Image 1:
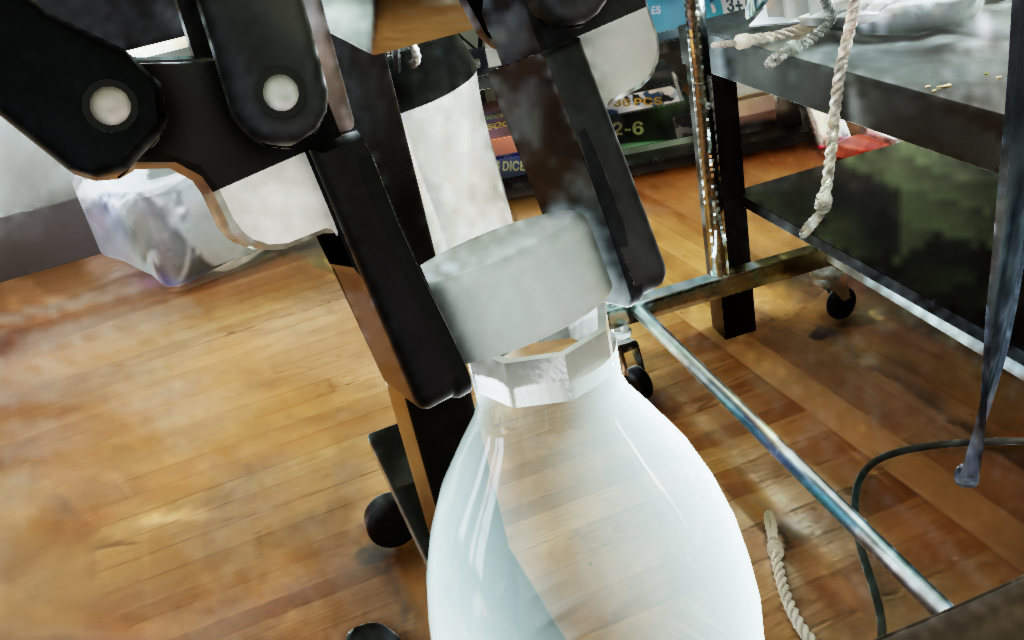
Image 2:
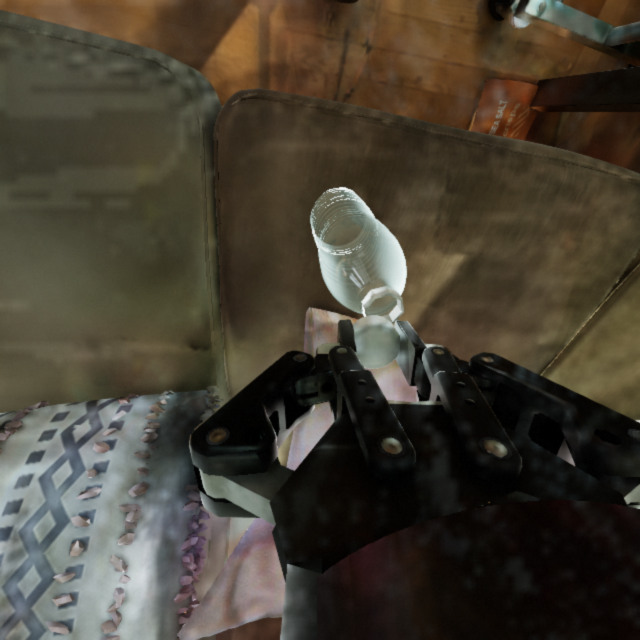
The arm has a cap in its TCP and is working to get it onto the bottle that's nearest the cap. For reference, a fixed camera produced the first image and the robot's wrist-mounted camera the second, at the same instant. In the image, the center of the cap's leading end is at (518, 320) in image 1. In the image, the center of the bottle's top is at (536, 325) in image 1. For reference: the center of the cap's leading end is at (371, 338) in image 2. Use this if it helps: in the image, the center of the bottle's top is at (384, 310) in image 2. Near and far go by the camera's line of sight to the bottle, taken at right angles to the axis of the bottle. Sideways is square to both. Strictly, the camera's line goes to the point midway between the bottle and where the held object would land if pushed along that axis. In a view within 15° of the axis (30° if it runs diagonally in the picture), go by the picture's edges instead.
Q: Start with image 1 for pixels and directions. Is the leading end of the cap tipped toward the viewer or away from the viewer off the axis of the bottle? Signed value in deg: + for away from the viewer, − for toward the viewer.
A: -11
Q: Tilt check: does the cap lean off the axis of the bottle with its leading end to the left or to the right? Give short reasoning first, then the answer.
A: Leading end at (518, 320)
10 mm back along its center line: (493, 258)
If it were straight, that would be at (504, 259)
The difference has a component of 11.8 px to the left
At about 6.94 px/mm, that's 11.8 / 6.94 = 1.7 mm
Its tail end leans asin(1.7 / 10) = 10° that way, so its leading end points to the right
So: right
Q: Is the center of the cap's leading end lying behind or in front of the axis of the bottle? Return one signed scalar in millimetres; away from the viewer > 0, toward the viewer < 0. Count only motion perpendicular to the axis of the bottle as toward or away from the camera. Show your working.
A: Image 1: leading end at (518, 320), bottle at (536, 325)
Image 2: leading end at (371, 338), bottle at (384, 310)
Let g be the gap along the axis, d the offset away from image 1's camera, and s the offset to the right in image 1
s ≈ -2.7 mm
In image 1 it looks 1.2 mm out along the axis: 0.9 g + 0.44 d = 1.2
In image 2 it looks 11.4 mm out along the axis: 0.62 g - 0.5 d + 0.61 s = 11.4
Solving: g = 8.8 mm, d = -15.2 mm
So: -15.2
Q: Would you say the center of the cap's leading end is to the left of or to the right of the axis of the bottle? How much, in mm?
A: left, 2.7 mm
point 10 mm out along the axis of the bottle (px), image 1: (525, 270)
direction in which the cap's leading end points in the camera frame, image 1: [0.37, 0.90, 0.24]
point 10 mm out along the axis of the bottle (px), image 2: (389, 320)
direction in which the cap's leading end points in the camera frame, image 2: [0.00, -0.38, 0.93]
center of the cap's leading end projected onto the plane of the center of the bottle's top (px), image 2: (368, 328)
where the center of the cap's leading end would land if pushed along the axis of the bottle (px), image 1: (529, 372)
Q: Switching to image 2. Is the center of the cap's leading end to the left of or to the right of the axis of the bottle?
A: left
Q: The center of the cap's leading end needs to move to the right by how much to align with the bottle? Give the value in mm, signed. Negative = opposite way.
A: 13.0
